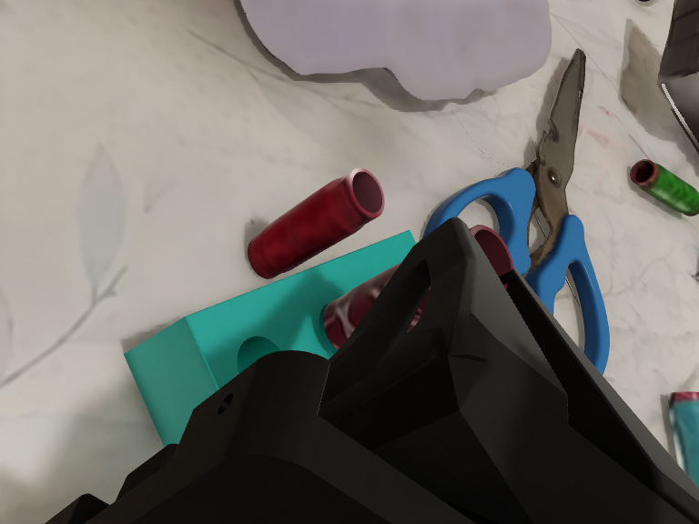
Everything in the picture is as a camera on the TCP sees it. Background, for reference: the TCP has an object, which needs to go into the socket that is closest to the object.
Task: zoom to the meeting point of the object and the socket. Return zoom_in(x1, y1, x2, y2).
zoom_in(280, 280, 400, 400)
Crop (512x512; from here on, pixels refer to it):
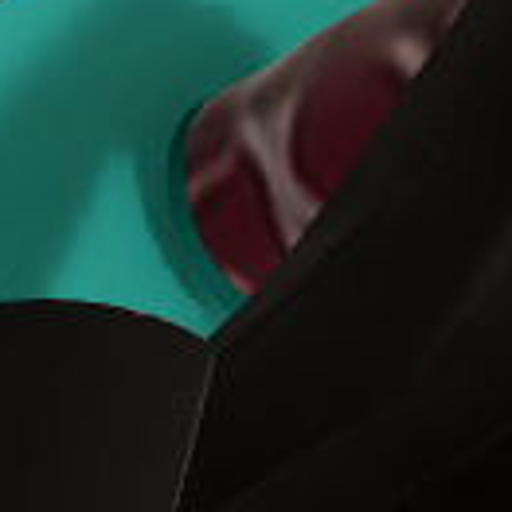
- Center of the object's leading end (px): [268, 206]
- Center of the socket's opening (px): [263, 215]
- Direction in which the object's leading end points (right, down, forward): [-0.58, 0.34, 0.74]
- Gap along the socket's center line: 3.9 mm
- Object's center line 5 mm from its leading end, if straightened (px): [315, 186]
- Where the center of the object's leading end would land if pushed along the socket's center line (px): [232, 221]
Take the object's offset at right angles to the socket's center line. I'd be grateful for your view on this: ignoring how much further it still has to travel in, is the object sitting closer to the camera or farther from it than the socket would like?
closer
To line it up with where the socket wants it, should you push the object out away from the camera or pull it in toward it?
Push out
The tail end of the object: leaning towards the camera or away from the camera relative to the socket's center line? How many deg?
0°
